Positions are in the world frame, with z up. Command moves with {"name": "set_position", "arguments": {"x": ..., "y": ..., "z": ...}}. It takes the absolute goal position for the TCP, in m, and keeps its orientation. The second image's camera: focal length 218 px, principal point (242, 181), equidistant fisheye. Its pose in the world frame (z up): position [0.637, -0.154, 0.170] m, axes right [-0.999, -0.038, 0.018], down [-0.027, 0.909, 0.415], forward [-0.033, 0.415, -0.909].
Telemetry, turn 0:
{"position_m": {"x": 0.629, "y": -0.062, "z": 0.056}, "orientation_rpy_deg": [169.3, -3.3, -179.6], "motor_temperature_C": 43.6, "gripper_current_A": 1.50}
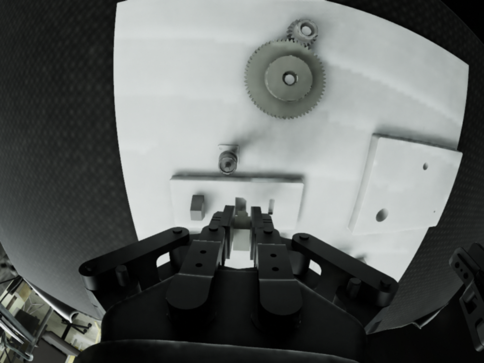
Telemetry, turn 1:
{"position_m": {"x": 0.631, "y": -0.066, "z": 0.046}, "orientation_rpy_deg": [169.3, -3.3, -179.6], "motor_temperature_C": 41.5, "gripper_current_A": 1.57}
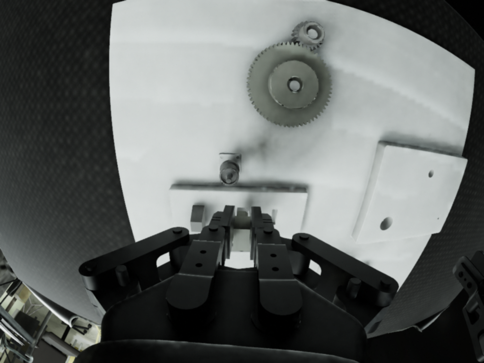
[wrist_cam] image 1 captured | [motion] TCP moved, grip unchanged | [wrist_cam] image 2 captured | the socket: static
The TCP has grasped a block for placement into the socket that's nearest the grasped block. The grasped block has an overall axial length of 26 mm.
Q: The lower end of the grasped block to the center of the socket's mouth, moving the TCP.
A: {"name": "set_position", "arguments": {"x": 0.631, "y": -0.063, "z": 0.037}}

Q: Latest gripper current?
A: 1.57 A

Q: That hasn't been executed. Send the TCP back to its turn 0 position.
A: {"name": "set_position", "arguments": {"x": 0.629, "y": -0.062, "z": 0.056}}
